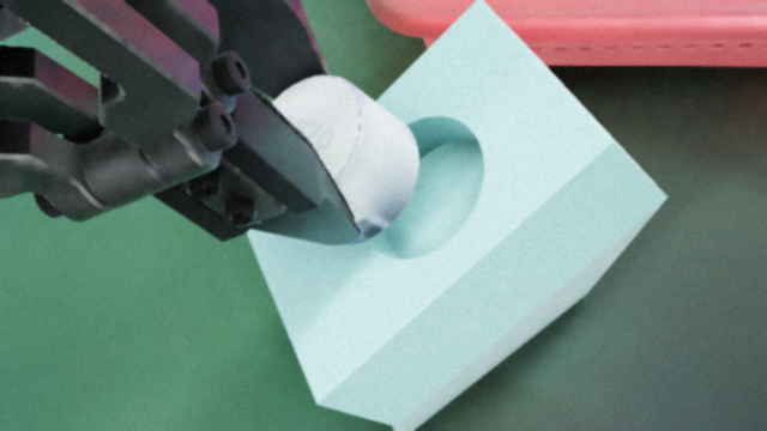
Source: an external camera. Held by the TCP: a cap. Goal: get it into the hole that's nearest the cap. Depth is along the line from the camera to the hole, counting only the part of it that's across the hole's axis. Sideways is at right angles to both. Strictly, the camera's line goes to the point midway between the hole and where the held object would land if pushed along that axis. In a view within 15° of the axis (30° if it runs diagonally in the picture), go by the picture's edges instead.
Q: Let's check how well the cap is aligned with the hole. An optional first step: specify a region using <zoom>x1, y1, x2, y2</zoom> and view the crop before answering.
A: <zoom>250, 30, 620, 400</zoom>
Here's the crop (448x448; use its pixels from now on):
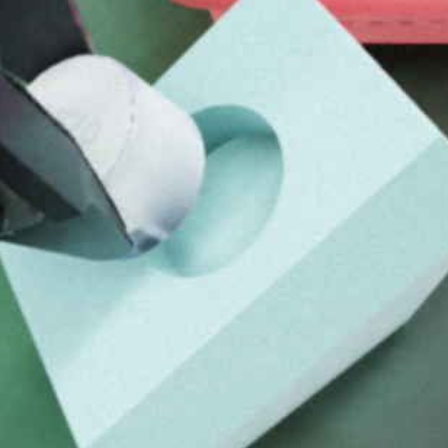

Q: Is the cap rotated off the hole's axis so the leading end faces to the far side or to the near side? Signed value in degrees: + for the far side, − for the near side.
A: 2

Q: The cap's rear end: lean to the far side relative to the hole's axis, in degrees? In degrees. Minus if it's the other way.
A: -2

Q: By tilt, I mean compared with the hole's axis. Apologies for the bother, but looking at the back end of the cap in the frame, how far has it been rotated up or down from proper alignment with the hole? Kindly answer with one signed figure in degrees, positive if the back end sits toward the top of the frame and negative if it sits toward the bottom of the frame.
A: +2°

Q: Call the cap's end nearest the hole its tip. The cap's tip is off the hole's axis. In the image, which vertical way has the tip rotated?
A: Down

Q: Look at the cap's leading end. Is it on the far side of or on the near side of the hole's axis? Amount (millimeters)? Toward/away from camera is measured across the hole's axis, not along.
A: far side, 9.6 mm

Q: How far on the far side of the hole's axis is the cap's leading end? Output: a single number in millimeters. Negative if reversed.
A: 9.6

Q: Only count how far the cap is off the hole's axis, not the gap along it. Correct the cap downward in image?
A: No

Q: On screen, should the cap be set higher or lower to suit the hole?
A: higher
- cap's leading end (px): (133, 181)
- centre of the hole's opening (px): (202, 189)
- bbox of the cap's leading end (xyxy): [65, 104, 206, 261]
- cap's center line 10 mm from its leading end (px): (100, 159)

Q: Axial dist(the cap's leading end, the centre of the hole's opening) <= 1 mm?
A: no
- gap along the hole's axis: 6.9 mm
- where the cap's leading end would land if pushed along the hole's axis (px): (155, 195)
